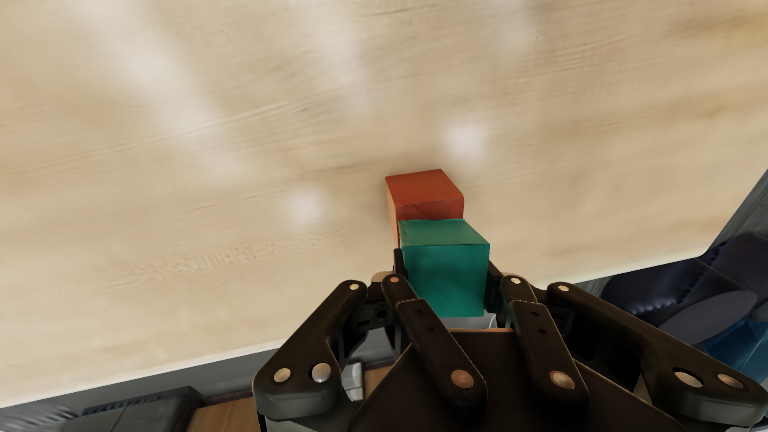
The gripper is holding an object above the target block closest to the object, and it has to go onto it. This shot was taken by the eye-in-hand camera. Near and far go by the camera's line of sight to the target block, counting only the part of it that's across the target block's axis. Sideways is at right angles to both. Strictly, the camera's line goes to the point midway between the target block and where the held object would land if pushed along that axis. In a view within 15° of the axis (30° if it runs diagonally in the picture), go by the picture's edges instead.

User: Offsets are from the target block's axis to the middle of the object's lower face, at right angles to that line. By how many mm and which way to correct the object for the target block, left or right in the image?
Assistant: 5 mm right

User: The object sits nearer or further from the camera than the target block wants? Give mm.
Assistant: Further, 5 mm.

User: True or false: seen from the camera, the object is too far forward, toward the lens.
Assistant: False

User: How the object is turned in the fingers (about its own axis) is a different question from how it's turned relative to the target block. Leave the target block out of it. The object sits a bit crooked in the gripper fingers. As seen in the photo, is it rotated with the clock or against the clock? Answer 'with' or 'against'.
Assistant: against

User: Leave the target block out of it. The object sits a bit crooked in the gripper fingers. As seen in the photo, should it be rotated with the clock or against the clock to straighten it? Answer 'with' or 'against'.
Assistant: with

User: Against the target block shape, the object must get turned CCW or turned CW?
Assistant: CCW

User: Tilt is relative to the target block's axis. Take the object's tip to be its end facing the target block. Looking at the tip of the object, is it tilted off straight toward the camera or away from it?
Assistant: Away

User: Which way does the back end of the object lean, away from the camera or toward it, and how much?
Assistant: Toward the camera, 19 degrees.

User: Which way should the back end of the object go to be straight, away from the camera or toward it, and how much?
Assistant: Away from the camera, 19 degrees.
